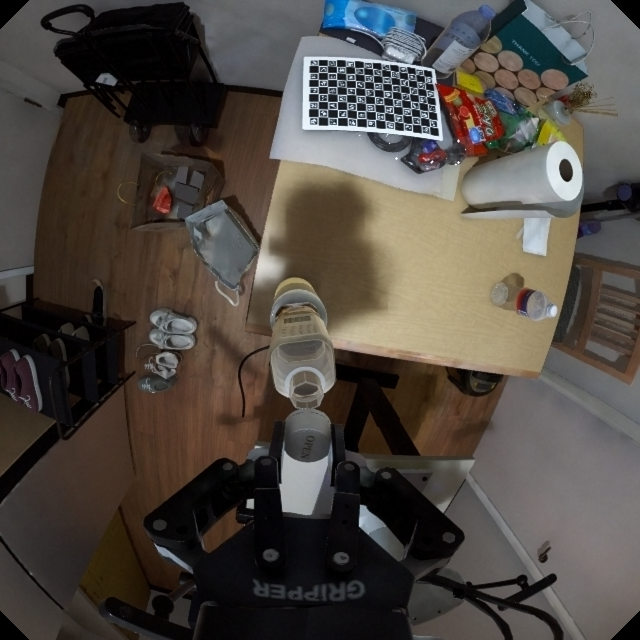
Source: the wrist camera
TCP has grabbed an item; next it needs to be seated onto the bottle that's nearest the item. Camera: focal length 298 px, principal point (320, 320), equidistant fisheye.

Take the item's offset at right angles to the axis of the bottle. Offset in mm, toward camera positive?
-6.4 mm
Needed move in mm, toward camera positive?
6.4 mm
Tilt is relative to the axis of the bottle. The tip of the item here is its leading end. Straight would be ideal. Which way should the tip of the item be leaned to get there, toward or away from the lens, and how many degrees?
Away from the lens, 4.1°
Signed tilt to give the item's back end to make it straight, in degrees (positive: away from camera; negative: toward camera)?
-4.1°
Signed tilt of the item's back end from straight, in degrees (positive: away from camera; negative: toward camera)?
+4.1°
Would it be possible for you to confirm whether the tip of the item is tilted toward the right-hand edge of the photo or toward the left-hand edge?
It is tilted toward the right-hand edge.
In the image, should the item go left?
No
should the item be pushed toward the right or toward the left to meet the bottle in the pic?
toward the right
